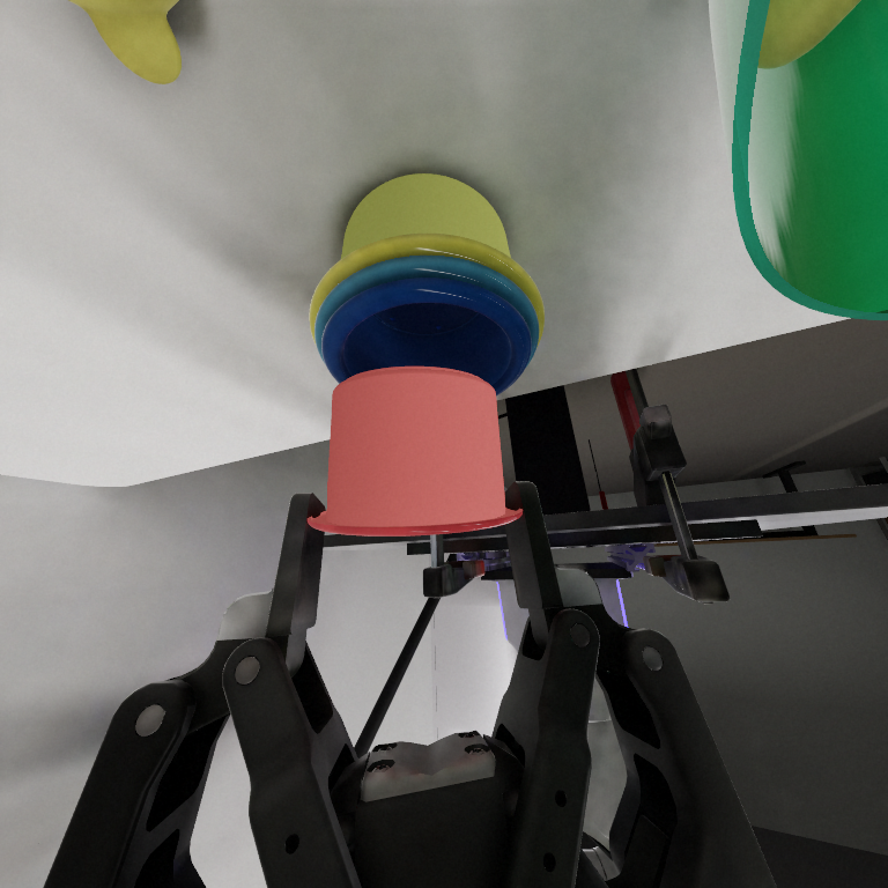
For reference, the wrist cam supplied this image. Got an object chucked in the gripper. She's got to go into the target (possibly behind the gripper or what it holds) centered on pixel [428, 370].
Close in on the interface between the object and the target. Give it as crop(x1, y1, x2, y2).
crop(210, 150, 620, 560)
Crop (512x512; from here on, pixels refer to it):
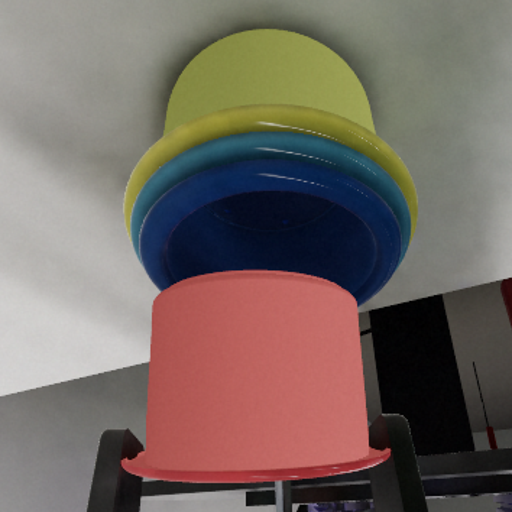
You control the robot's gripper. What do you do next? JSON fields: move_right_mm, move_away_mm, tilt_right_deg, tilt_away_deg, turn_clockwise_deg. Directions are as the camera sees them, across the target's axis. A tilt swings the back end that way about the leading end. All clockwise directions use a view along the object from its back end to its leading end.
{"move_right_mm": 4.8, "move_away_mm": 0.1, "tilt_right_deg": 0, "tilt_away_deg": -14, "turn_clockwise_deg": 0}
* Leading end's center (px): (257, 302)
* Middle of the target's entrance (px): (273, 275)
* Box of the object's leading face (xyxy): [157, 267, 352, 323]
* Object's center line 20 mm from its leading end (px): (258, 372)
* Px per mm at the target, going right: 3.4
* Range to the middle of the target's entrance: 11.4 cm
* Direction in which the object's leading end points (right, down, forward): [-0.03, -0.99, 0.11]
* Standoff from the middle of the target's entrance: 9.1 mm
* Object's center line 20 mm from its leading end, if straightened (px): (258, 368)
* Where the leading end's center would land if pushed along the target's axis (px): (256, 275)
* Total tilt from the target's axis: 14°
